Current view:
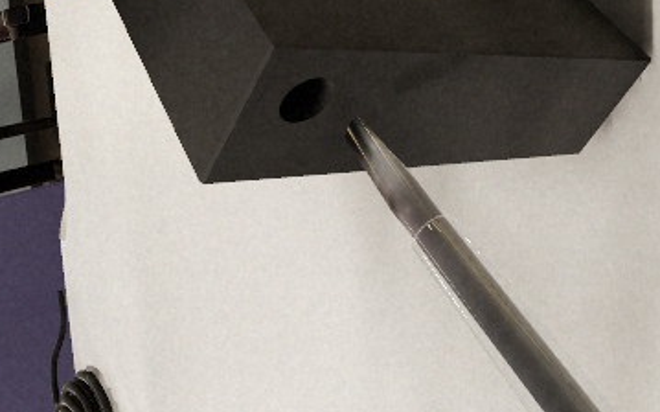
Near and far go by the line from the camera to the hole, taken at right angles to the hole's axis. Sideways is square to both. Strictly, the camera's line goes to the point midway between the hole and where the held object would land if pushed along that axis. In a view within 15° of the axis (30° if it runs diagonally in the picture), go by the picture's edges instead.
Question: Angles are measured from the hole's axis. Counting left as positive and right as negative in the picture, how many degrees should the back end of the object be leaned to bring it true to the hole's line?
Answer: 3°

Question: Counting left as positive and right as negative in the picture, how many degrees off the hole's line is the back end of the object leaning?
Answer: -3°

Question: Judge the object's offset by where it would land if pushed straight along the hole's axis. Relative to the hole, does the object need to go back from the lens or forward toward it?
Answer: Forward toward the lens, 4.7 mm.

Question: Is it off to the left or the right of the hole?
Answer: right
